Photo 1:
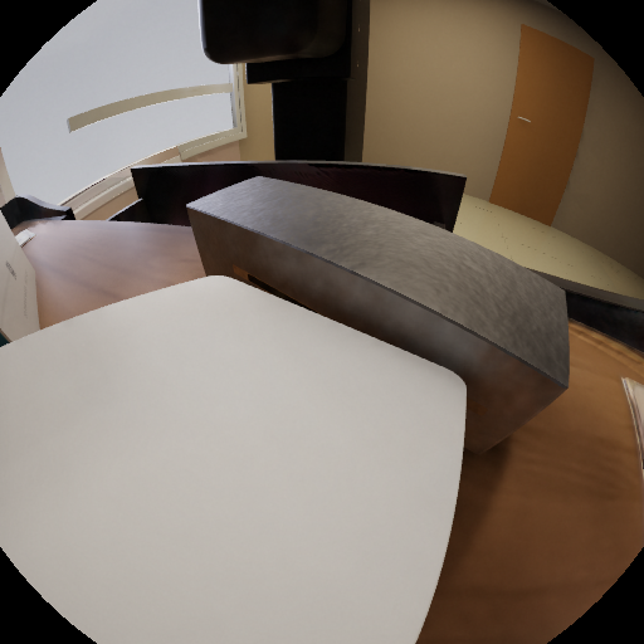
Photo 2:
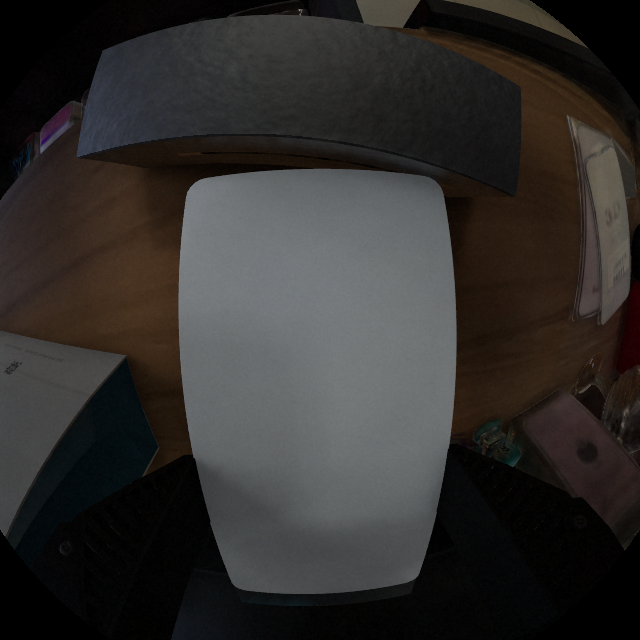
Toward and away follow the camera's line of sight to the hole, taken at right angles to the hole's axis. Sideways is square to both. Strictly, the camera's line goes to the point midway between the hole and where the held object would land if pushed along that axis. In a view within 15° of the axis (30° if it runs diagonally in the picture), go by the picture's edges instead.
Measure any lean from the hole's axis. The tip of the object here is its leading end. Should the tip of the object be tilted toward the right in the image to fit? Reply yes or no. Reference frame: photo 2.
yes

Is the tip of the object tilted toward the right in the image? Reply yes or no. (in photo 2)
no

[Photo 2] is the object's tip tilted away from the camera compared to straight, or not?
yes

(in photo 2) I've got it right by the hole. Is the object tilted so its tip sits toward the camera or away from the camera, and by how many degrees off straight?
Tip away from the camera, 23°

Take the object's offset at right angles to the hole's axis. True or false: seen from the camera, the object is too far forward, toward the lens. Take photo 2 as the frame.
True

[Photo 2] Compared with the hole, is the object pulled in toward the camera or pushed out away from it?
Pulled in

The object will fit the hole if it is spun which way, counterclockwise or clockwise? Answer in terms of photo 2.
clockwise

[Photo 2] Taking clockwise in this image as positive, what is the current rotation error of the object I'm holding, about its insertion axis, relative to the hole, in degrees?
-2°
